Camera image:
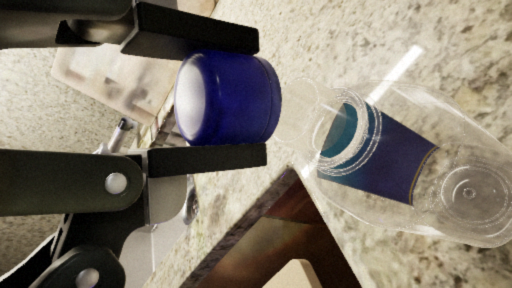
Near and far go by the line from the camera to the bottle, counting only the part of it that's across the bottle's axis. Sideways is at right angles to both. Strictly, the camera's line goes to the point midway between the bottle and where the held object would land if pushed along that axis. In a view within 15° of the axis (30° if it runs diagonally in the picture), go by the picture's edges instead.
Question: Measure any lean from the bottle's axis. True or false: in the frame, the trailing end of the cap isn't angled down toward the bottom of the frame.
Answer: False
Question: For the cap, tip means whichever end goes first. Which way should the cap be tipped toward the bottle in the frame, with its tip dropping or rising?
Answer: dropping
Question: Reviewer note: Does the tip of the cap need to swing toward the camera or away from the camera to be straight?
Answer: The tip needs to swing 8.4° toward the camera.
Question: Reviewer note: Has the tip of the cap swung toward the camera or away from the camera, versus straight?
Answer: The tip has swung 8.4° away from the camera.
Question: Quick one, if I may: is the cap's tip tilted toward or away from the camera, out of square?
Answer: Away
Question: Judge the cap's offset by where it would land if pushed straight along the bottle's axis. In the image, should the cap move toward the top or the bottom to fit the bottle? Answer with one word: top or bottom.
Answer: top
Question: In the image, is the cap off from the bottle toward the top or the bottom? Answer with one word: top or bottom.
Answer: bottom
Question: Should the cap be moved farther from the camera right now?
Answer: No
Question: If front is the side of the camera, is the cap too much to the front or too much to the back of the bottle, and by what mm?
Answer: Too much to the back, 6.2 mm.
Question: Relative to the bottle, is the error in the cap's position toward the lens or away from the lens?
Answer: Away from the lens
